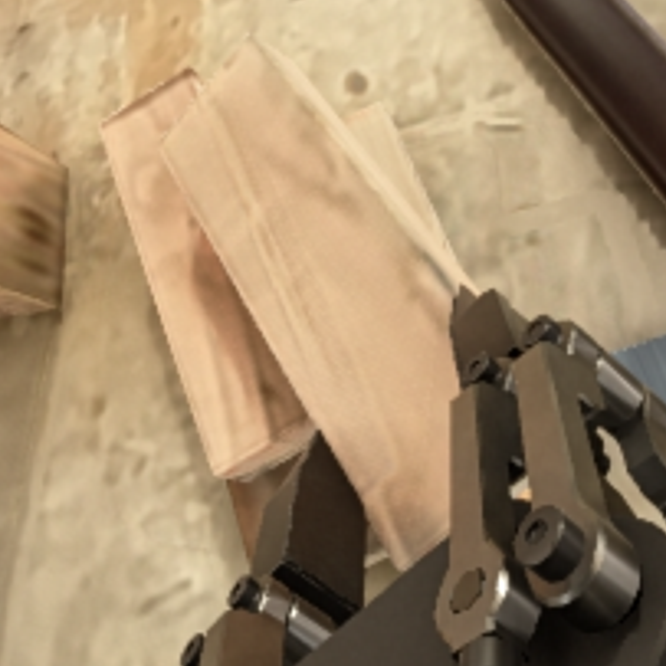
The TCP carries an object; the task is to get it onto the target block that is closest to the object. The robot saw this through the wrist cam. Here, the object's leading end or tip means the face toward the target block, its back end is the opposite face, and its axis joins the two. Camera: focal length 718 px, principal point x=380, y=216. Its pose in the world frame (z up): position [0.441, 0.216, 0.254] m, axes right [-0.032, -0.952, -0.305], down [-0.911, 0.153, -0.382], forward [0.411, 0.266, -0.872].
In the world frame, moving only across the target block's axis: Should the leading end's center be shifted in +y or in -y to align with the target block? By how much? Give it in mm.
-y, 1 mm

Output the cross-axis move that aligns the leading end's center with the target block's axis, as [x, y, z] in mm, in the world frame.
[2.2, -1.3, 0.0]

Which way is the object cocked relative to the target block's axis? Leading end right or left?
right

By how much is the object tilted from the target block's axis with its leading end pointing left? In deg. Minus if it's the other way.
-14

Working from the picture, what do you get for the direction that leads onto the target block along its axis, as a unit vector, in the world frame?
[0.00, 0.00, -1.00]

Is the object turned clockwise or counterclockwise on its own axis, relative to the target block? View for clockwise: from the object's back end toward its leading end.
counterclockwise

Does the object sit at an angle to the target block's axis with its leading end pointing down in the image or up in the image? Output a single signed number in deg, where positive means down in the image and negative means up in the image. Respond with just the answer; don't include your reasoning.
-7

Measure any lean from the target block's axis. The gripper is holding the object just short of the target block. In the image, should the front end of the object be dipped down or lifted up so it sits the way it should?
down

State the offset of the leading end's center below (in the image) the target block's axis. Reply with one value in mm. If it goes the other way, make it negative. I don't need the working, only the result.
2

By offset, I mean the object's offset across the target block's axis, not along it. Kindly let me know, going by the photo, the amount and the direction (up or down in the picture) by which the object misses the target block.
Down, 2 mm

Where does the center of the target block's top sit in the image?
x=394, y=296

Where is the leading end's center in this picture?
x=356, y=269

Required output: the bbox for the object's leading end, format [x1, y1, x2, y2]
[202, 60, 594, 559]

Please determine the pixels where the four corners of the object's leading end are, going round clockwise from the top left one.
x=293, y=60, x=594, y=432, x=443, y=559, x=202, y=164

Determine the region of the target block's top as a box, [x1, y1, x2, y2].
[275, 99, 559, 555]

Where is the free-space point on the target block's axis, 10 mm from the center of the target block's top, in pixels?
x=386, y=287

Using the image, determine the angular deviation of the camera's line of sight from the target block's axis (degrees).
24 deg

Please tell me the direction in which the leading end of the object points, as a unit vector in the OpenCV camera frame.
[0.52, 0.24, 0.82]

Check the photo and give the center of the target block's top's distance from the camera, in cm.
25.2 cm

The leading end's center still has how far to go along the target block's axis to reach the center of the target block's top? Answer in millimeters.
Can't tell exactly from this far: about 25 to 51 mm. A closer look would help.

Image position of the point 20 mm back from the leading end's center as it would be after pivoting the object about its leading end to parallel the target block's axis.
x=332, y=247

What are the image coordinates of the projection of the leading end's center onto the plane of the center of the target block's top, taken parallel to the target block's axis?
x=391, y=302
